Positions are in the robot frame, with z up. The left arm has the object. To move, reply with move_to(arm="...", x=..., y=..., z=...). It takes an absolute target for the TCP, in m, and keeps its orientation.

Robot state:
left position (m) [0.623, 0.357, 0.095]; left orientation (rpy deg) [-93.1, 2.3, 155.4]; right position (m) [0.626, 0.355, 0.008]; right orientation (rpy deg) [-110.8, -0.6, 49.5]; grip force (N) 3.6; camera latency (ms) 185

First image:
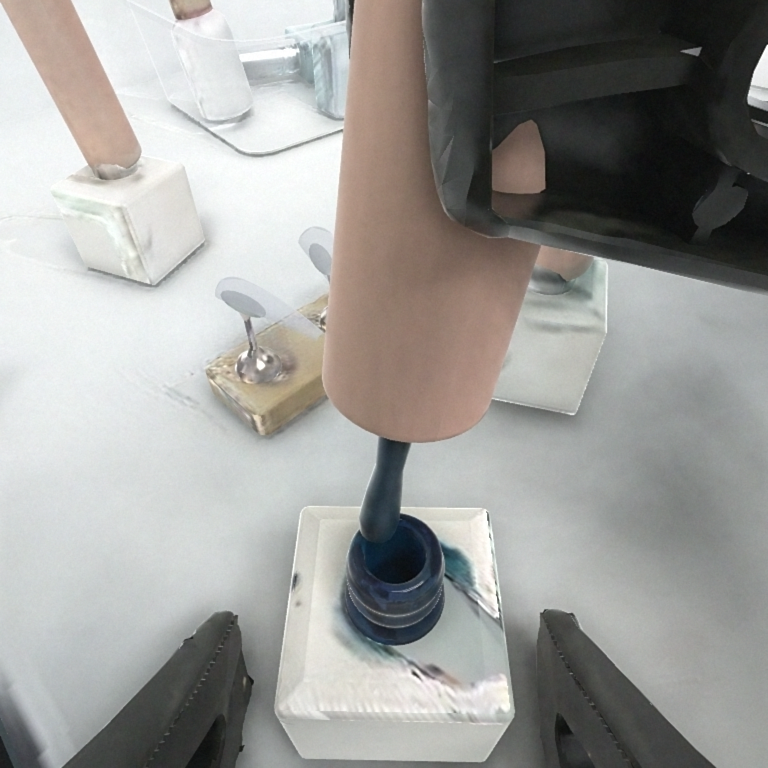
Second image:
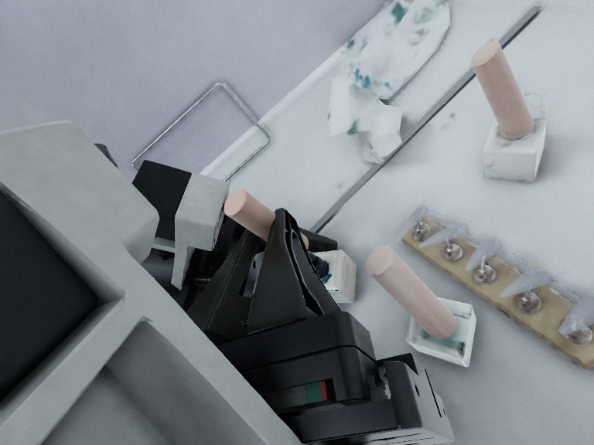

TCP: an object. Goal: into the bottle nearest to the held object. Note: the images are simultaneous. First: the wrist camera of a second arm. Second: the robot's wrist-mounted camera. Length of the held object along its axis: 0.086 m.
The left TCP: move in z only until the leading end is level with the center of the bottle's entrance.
move_to(arm="left", x=0.623, y=0.357, z=0.094)
